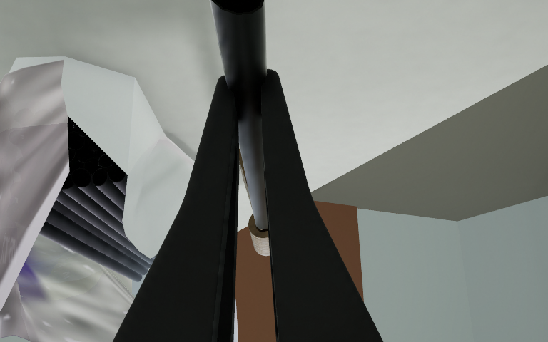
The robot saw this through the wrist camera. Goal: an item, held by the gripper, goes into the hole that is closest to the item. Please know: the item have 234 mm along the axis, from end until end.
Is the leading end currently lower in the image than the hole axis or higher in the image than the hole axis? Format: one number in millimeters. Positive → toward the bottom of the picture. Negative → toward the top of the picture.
0.5
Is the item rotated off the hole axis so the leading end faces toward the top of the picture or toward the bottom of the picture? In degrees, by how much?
up, 5 degrees
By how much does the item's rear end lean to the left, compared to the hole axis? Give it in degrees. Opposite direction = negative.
-1
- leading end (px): (262, 222)
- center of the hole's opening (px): (263, 223)
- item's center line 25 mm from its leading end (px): (261, 214)
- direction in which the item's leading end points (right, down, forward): [0.00, 0.25, 0.97]
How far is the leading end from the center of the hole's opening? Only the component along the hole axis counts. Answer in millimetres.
Hard to tell when looking along the axis: roughly 0 to 24 mm. A look from the side would settle it.
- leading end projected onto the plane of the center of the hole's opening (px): (263, 224)
